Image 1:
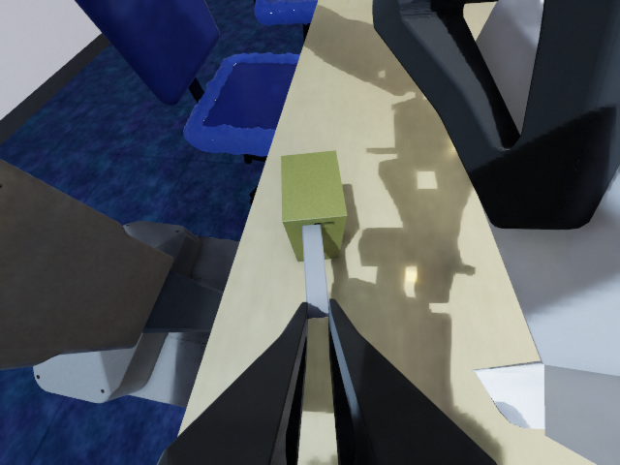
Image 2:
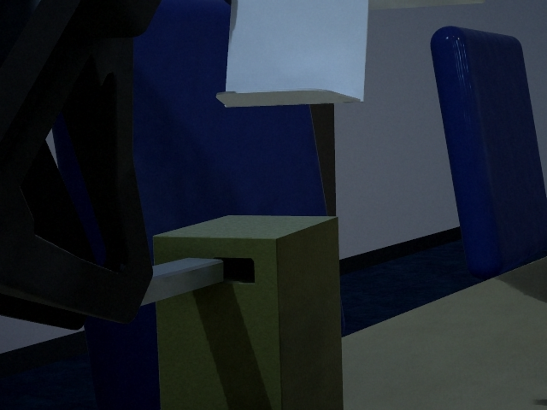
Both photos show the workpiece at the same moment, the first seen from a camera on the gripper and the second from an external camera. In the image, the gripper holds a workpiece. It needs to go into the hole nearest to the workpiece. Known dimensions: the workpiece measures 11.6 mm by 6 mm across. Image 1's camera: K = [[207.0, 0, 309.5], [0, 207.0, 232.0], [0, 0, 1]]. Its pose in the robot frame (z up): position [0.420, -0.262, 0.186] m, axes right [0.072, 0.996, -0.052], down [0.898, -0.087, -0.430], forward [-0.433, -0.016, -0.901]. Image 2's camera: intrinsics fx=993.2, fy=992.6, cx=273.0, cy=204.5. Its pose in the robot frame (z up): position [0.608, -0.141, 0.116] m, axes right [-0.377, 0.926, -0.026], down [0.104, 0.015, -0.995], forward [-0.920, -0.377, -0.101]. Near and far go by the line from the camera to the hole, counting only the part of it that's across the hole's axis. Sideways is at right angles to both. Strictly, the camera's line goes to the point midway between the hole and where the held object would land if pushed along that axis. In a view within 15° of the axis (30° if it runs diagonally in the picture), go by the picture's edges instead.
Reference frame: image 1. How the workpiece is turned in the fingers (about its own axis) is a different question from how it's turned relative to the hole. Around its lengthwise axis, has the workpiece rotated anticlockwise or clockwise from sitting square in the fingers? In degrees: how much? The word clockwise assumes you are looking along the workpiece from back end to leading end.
anticlockwise, 1°
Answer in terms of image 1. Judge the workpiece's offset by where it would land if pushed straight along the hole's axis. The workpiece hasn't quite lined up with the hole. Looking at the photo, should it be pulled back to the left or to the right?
It should be pulled back to the right.
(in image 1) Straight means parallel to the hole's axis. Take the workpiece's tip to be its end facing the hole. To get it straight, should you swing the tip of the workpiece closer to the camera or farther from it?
closer
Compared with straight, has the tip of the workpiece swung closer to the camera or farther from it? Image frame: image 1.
farther
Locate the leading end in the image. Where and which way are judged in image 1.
(311, 227)
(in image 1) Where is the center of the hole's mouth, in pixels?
(324, 225)
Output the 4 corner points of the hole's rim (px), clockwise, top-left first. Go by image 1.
(314, 223), (335, 221), (334, 226), (314, 228)
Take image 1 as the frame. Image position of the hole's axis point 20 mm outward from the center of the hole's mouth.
(328, 255)
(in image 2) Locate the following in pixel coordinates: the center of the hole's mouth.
(233, 270)
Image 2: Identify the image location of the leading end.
(204, 269)
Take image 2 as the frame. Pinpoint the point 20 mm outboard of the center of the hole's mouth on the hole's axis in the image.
(201, 283)
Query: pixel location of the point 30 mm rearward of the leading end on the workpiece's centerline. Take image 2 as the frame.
(151, 283)
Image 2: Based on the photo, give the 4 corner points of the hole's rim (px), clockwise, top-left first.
(211, 257), (253, 258), (254, 284), (212, 282)
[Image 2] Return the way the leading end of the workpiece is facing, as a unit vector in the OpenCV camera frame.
[0.38, -0.06, 0.92]
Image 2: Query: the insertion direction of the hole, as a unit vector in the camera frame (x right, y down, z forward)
[0.38, -0.10, 0.92]
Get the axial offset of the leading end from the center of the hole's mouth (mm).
1.0 mm
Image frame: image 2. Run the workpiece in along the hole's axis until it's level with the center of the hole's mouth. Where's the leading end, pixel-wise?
(206, 268)
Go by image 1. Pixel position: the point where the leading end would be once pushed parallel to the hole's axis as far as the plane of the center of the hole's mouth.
(311, 226)
